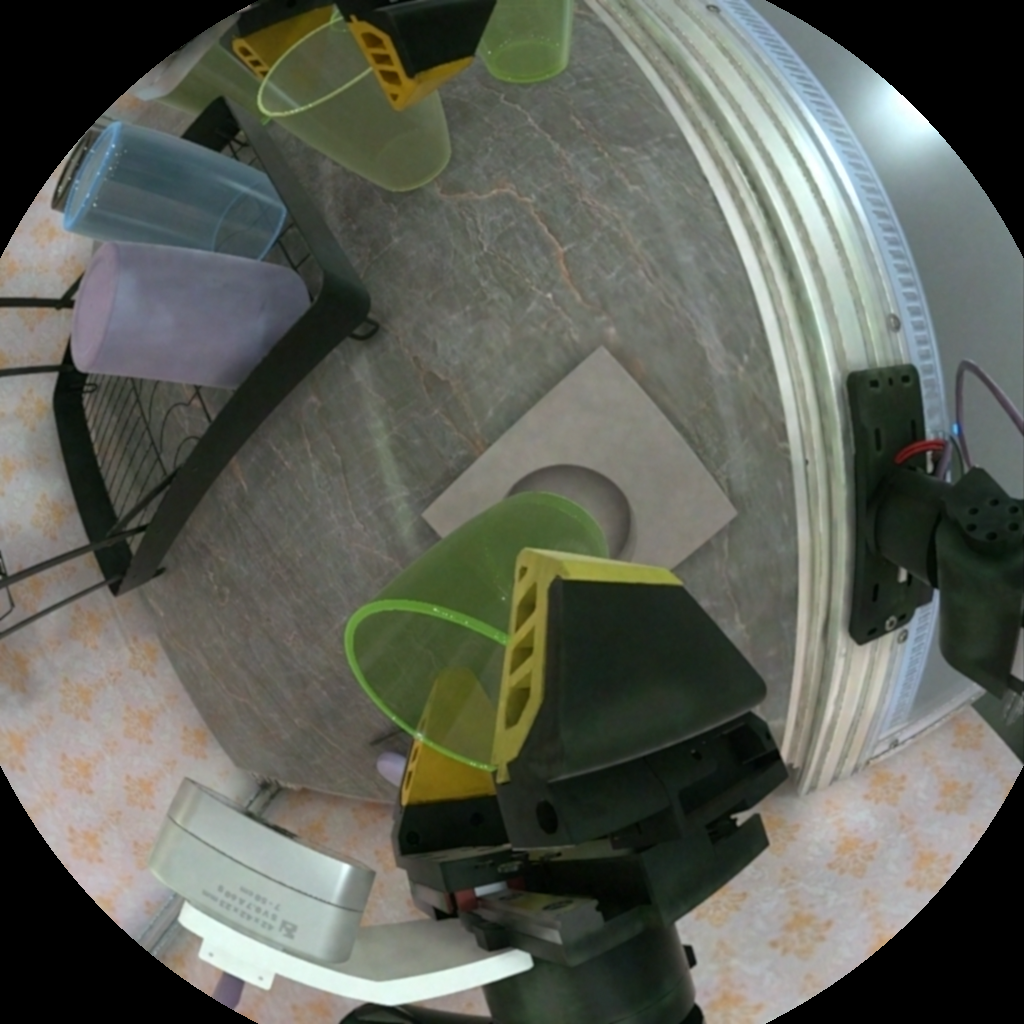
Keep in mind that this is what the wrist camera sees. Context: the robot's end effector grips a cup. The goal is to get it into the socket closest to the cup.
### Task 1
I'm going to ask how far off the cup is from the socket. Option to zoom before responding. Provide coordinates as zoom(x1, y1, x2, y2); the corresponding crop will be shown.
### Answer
zoom(360, 440, 730, 810)
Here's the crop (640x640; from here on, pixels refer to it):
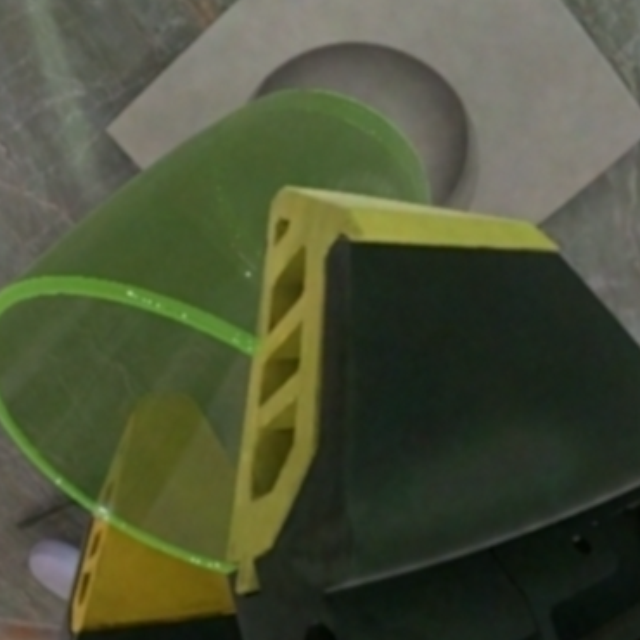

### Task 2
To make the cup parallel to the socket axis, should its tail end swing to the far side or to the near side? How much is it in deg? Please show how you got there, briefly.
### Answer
Leading end at [318, 191]
50 mm back along its center line: [251, 314]
If it were straight, that would be at [296, 274]
The difference has a component of 54.5 px to the far side
At about 4.16 px/mm, that's 54.5 / 4.16 = 13.1 mm
Its tail end leans asin(13.1 / 50) = 15° that way, so its leading end points to the near side
Answer: Near side, 15°

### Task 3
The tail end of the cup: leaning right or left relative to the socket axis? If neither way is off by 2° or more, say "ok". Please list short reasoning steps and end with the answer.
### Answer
Leading end at [318, 191]
50 mm back along its center line: [251, 314]
If it were straight, that would be at [296, 274]
The difference has a component of 37.9 px left
At about 4.82 px/mm, that's 37.9 / 4.82 = 7.9 mm
Its tail end leans asin(7.9 / 50) = 9° that way, so its leading end points right
Answer: Left

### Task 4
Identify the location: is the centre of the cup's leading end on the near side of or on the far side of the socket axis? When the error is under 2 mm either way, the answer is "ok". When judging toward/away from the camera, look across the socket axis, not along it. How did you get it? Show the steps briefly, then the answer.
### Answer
Leading end at [318, 191], socket at [354, 167]
Gap along the axis ≈ 18.0 mm
Pushed straight in, it lands at [323, 170]
Its miss has a component of 9.0 px to the far side
Scale that way ≈ 3.24 px/mm
Offset = 9.0 / 3.24 = 2.8 mm
Answer: Far side

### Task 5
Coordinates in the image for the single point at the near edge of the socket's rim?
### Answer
[377, 43]

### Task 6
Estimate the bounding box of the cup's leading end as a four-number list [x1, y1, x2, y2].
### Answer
[214, 87, 430, 279]

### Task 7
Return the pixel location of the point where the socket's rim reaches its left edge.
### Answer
[231, 143]

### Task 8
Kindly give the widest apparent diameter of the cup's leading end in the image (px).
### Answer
226 px

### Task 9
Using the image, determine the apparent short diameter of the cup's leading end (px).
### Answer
181 px

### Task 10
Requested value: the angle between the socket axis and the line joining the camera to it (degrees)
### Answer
18°

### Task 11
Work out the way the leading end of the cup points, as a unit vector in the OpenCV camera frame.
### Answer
[0.35, -0.45, 0.82]

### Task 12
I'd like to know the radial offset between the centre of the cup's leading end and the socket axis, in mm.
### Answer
9.1 mm
